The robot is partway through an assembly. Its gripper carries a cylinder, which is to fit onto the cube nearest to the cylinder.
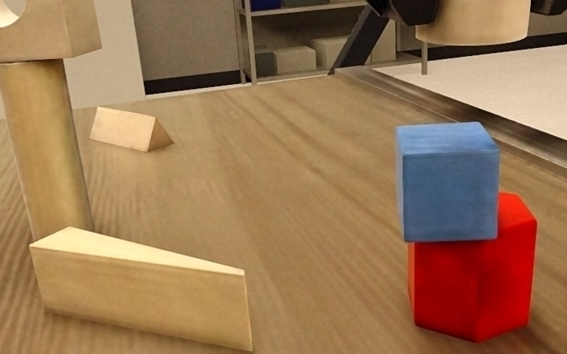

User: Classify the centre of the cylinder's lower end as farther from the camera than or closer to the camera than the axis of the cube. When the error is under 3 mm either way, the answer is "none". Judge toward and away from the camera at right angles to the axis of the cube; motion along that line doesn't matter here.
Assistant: Closer
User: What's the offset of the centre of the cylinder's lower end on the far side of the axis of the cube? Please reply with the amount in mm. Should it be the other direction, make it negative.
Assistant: -11.3
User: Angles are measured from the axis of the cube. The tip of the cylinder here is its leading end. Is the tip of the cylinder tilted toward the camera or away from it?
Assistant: away
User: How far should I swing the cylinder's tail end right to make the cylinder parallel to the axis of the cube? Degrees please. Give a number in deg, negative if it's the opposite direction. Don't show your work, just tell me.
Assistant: -2
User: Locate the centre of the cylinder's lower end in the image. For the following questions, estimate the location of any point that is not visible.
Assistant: [469, 35]
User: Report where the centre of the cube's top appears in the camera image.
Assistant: [444, 135]
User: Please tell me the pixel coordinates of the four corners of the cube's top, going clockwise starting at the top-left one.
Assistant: [393, 124], [480, 120], [503, 148], [402, 153]
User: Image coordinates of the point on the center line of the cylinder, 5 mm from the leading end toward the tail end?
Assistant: [470, 16]
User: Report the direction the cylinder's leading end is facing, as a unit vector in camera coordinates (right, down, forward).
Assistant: [0.06, 0.92, 0.38]
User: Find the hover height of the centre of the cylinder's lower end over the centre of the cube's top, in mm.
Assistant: 31.7
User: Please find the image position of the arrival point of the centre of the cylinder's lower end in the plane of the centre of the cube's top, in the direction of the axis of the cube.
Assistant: [466, 146]
